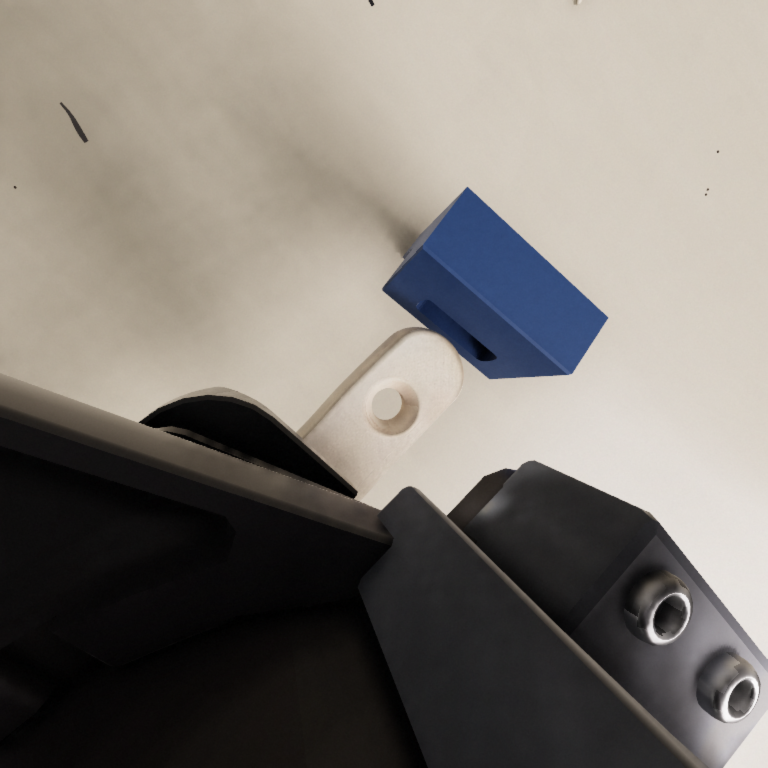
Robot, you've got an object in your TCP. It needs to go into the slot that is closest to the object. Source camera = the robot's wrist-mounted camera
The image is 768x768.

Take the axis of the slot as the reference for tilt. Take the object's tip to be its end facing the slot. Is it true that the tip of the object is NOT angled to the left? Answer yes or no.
yes
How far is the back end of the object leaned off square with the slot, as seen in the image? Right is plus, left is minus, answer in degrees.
-9°
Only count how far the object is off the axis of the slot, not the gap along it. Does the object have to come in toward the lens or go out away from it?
in
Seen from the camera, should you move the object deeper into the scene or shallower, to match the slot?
Shallower
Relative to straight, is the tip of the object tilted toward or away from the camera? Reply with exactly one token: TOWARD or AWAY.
TOWARD
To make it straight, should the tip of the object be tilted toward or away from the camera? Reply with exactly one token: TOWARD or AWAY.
AWAY
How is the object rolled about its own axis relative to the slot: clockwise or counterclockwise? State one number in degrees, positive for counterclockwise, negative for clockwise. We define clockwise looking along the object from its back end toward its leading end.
-8
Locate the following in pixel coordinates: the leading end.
(447, 343)
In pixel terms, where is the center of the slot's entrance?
(455, 332)
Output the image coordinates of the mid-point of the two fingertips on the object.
(266, 503)
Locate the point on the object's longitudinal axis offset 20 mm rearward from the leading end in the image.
(395, 395)
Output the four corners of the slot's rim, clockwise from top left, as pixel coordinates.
(413, 306), (426, 297), (500, 359), (480, 362)
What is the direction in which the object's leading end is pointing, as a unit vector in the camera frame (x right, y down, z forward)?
[0.70, -0.70, 0.11]
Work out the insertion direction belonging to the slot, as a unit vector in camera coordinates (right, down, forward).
[0.58, -0.80, 0.15]
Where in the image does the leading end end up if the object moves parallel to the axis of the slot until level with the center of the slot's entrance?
(453, 334)
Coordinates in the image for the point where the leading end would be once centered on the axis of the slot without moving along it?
(449, 341)
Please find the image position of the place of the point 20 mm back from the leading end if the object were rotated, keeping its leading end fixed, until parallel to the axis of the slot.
(404, 402)
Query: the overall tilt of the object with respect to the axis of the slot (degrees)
9
